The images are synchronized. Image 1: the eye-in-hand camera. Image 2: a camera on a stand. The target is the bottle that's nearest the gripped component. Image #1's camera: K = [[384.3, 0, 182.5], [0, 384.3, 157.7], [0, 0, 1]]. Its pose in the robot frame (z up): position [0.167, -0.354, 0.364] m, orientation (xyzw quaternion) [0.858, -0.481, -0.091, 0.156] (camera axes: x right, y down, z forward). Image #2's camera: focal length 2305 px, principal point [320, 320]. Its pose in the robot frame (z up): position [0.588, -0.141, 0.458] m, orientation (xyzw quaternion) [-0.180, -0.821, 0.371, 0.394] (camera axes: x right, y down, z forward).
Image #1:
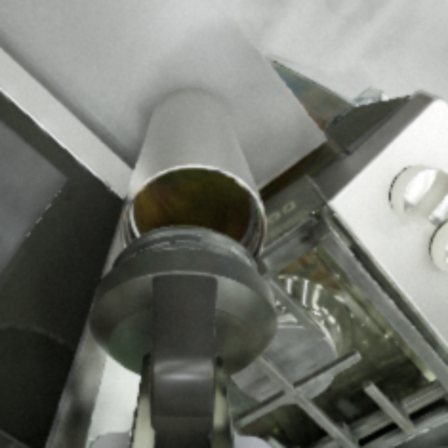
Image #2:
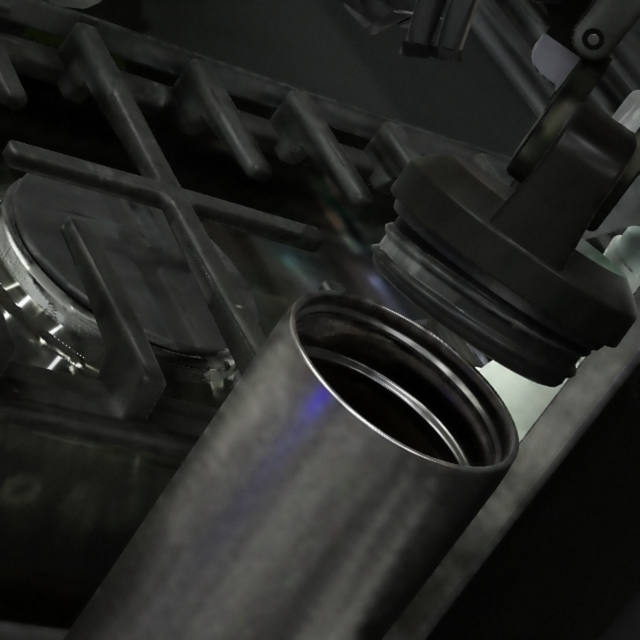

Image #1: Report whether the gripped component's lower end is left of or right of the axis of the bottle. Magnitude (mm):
5 mm left
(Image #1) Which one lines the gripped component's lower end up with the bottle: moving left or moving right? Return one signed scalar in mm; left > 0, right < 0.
-5
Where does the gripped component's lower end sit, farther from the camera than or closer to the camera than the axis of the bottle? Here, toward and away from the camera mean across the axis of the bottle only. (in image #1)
Farther
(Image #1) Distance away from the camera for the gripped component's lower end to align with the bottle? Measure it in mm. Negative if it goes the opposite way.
-8
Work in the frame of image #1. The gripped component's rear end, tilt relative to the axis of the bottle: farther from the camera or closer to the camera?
Farther
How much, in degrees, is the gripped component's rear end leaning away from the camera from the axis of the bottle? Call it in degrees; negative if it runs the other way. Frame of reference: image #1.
16
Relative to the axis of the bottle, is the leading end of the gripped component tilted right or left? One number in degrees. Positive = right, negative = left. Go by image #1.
1
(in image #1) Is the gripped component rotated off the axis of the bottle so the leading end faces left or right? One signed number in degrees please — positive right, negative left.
1
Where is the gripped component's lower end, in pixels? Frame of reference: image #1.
[184, 270]
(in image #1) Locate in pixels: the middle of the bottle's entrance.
[193, 233]
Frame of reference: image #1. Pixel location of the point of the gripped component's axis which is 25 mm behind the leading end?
[183, 321]
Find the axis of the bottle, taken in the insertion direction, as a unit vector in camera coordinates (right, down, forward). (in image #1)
[0.01, -0.35, 0.93]
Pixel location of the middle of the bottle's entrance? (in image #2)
[405, 378]
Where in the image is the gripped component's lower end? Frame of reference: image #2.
[462, 324]
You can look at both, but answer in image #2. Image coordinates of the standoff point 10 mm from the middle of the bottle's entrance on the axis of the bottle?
[425, 351]
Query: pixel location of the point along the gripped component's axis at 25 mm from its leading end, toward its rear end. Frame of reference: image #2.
[515, 249]
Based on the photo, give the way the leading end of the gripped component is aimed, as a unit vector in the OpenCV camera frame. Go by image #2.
[-0.56, 0.81, 0.15]
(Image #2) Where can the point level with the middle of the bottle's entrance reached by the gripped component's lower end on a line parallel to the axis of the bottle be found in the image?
[424, 377]
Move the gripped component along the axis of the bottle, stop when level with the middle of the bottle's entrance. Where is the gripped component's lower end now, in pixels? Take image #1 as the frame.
[184, 246]
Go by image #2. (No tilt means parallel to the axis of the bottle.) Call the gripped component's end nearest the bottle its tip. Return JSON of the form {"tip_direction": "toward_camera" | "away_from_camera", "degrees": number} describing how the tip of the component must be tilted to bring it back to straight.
{"tip_direction": "away_from_camera", "degrees": 16}
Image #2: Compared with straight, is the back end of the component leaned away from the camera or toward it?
Away from the camera
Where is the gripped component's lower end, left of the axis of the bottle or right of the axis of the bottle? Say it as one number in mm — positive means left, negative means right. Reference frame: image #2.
-4
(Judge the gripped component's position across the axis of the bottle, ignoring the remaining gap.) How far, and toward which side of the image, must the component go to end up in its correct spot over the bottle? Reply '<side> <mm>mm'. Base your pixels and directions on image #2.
left 4mm
